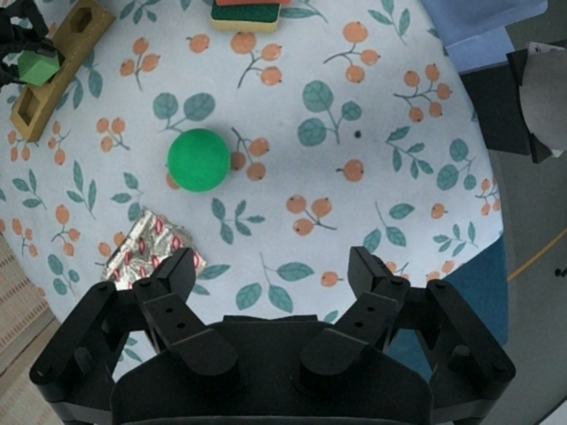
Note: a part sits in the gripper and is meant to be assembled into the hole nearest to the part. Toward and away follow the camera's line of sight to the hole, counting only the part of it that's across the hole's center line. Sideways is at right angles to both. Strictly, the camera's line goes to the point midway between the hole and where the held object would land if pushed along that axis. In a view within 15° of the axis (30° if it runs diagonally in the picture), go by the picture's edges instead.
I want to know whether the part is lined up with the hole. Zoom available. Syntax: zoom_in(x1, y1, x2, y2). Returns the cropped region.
zoom_in(0, 10, 100, 110)
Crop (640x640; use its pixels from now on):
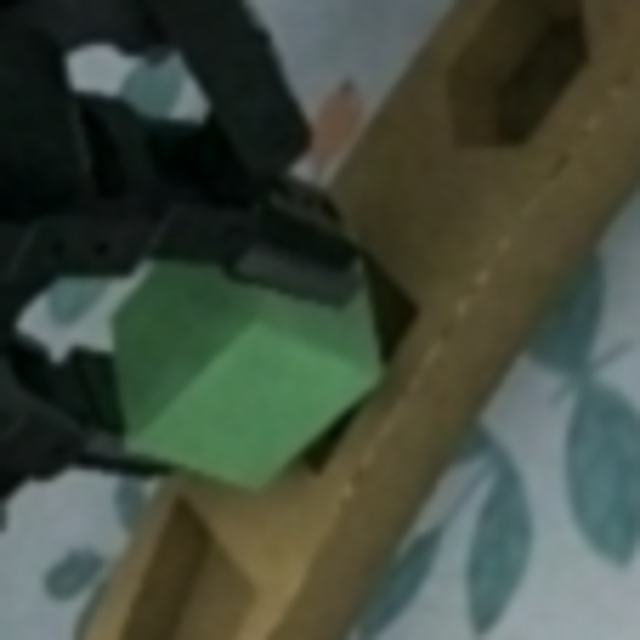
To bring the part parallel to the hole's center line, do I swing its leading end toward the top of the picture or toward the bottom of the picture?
up
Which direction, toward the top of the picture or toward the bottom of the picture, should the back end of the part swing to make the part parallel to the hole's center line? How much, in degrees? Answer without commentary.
down, 7.6°
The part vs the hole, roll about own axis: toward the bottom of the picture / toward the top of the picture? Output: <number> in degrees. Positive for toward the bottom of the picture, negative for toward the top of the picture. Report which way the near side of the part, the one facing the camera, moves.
21.0
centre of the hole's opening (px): (325, 346)
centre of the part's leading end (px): (306, 364)
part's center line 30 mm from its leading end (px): (207, 321)
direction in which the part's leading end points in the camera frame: [-0.05, -0.14, 0.99]
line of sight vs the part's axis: 50.7°
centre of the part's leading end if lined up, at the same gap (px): (310, 343)
